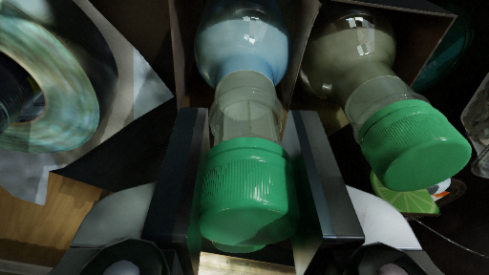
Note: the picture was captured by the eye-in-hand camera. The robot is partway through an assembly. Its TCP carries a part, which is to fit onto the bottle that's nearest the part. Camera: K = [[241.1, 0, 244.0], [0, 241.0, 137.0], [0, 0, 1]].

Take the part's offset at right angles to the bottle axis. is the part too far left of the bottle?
yes
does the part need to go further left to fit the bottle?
no
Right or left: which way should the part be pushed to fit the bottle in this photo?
It should be pushed to the right.
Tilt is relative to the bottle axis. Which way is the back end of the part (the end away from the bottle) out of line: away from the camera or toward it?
Away from the camera
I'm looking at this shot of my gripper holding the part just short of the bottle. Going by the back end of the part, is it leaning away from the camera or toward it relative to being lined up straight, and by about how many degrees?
Away from the camera, 4°
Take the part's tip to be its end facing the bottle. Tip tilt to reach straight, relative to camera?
4° away from the camera.
